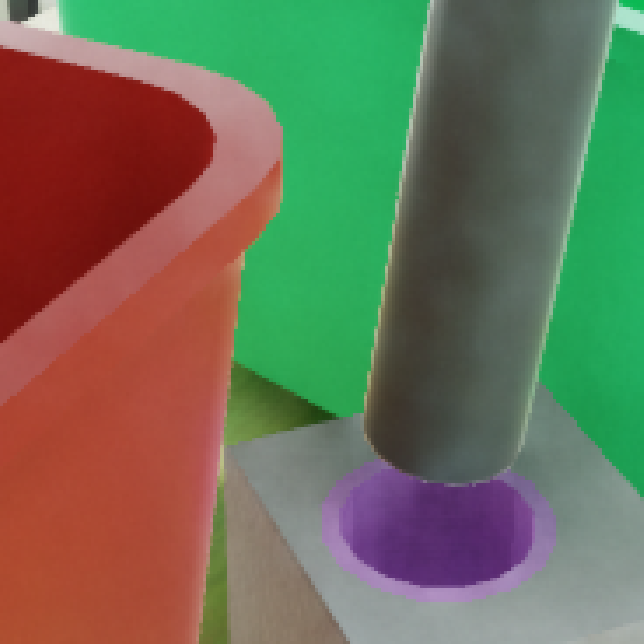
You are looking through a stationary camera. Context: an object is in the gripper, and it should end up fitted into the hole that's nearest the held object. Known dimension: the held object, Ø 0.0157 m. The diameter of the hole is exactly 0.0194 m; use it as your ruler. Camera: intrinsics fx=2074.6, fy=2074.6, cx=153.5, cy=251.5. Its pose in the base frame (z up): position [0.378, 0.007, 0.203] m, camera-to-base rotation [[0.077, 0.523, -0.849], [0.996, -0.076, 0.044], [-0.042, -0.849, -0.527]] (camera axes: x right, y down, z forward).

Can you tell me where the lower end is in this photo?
(439, 443)
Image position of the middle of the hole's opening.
(437, 522)
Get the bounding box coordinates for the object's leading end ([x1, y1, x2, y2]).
[361, 397, 519, 492]
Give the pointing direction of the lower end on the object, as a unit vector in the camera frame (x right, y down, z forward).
[-0.08, 0.85, 0.52]
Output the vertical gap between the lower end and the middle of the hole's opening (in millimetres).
7.9 mm
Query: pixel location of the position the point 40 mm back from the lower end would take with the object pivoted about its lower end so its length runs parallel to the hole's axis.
(453, 84)
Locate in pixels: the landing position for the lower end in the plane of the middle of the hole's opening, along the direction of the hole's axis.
(437, 506)
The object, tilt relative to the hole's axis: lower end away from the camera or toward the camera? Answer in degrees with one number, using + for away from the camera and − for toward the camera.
-1
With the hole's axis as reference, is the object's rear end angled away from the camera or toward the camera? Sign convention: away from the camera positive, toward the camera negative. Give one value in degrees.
1
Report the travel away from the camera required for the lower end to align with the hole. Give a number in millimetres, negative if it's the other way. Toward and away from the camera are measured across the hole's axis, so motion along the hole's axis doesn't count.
-2.6
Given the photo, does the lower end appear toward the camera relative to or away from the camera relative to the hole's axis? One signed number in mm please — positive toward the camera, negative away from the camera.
-2.6
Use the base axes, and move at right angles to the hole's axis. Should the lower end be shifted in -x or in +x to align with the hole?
+x
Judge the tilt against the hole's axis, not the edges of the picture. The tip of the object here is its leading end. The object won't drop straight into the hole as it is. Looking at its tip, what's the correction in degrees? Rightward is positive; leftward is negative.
+7°
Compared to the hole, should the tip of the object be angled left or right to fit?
Right.
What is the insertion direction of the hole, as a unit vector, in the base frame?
[0.00, 0.00, -1.00]
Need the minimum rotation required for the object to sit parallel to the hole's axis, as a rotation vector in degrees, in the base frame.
[7, 0, 0]
